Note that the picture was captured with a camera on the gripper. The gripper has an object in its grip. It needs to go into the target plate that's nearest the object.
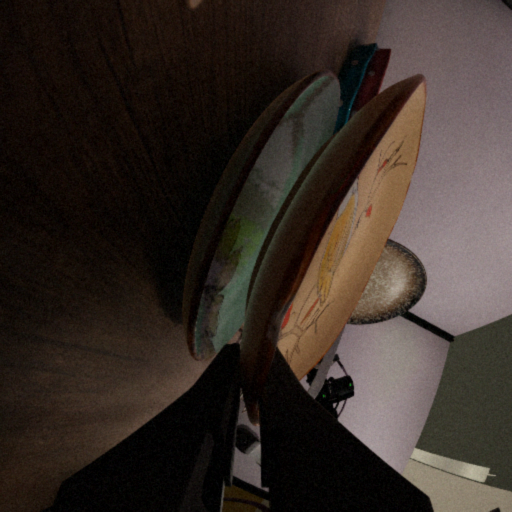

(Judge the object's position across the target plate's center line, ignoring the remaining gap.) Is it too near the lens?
Yes
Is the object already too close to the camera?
Yes
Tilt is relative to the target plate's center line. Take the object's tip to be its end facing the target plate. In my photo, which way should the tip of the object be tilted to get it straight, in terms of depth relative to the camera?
Toward the camera
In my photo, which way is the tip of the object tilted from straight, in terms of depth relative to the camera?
Away from the camera
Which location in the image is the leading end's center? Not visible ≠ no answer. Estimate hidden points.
(324, 243)
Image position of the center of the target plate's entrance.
(280, 224)
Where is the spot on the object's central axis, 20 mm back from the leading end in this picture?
(355, 259)
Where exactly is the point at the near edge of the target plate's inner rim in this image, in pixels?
(232, 203)
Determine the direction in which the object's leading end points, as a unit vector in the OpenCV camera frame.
[-0.77, -0.45, 0.46]
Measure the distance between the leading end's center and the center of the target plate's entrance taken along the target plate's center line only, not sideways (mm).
31 mm
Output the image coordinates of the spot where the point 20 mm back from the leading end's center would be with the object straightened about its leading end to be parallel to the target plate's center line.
(355, 258)
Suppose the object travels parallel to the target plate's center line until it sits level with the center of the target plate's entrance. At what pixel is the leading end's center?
(275, 219)
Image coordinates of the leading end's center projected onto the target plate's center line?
(323, 245)
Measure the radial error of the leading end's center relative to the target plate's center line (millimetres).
23 mm
